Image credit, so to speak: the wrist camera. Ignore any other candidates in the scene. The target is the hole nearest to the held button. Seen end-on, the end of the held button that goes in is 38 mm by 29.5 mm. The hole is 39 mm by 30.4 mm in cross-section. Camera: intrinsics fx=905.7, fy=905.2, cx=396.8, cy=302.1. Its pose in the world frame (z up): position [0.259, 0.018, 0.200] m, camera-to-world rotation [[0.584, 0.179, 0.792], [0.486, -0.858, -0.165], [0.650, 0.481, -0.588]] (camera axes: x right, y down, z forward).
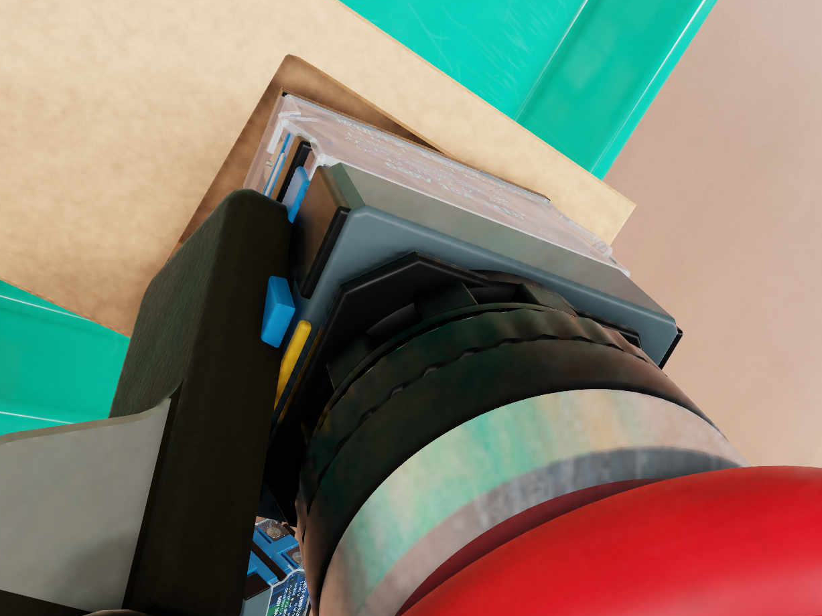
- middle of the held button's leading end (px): [370, 253]
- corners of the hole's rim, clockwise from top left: [289, 49], [539, 210], [418, 399], [159, 273]
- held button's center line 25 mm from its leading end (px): [422, 351]
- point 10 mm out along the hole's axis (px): [380, 263]
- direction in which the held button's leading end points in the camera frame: [-0.22, -0.43, 0.88]
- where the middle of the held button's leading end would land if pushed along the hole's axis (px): [357, 239]
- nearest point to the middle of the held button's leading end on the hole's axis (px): [372, 254]

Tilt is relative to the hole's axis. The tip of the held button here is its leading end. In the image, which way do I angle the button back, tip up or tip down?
Tip down

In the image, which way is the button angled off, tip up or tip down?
Tip up

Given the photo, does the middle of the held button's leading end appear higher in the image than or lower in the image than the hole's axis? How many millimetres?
0 mm

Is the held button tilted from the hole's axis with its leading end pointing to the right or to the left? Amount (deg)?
3° right

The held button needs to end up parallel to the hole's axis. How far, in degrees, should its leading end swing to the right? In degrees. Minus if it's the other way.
-3

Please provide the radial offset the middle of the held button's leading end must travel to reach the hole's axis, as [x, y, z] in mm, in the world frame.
[0.3, 0.0, 0.1]

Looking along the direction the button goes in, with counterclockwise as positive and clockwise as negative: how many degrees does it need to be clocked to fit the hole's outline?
-10°

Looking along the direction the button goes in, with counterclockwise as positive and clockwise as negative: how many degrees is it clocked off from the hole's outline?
10°

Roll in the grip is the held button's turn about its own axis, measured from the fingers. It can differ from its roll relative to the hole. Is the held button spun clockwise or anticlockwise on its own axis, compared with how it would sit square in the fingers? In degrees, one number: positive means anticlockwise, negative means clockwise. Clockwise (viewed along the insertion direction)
+8

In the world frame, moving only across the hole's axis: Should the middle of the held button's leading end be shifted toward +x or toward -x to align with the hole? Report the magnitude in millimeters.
0 mm
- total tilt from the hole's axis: 6°
